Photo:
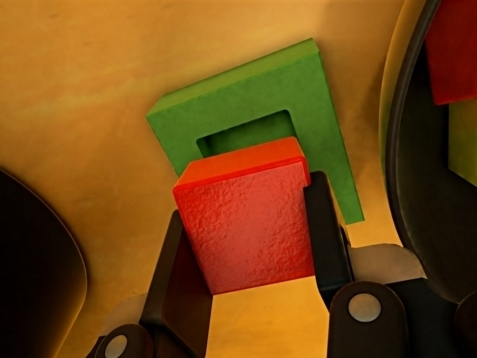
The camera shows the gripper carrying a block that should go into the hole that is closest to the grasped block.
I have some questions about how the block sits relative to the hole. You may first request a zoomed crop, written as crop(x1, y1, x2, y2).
crop(160, 80, 390, 310)
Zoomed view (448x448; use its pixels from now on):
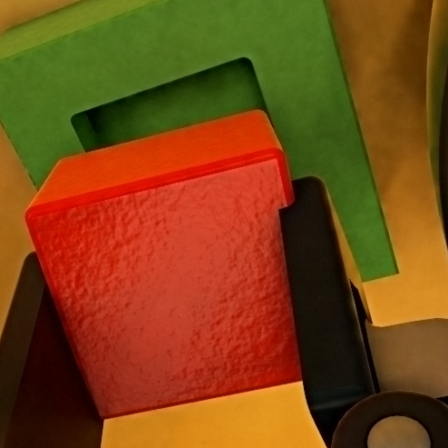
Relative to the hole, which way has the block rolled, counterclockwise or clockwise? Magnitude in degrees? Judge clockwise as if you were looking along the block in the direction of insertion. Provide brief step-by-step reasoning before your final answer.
Across its leading end, its midline runs from (85, 251) to (286, 205)
Matched to the hole, that would run from (89, 260) to (284, 195)
So it's rolled about 6° clockwise
Final answer: Clockwise, 6°
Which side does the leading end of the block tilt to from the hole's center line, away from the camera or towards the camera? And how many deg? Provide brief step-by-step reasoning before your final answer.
Leading end at (184, 228)
20 mm back along its center line: (182, 280)
If it were straight, that would be at (178, 304)
The difference has a component of 22.1 px towards the camera
At about 5.27 px/mm, that's 22.1 / 5.27 = 4.2 mm
Its rear end leans asin(4.2 / 20) = 12° that way, so its leading end points away from the camera
Final answer: Away, 12°
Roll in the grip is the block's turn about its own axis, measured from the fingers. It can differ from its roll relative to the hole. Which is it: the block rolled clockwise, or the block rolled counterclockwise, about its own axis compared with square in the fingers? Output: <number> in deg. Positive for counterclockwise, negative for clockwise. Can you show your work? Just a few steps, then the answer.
Across its leading end, its midline runs from (85, 251) to (286, 205)
Square in the fingers, that would run from (88, 259) to (284, 196)
So it's rolled about 5° clockwise
Final answer: -5
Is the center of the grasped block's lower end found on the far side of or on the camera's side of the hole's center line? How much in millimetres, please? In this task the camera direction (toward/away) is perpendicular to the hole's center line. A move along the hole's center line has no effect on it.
Far side, 0.1 mm
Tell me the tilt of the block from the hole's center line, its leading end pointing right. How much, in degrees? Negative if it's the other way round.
-1
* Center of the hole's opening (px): (188, 165)
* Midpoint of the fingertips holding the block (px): (185, 255)
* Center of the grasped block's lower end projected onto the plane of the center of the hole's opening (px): (188, 166)
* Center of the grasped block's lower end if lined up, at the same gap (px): (183, 228)
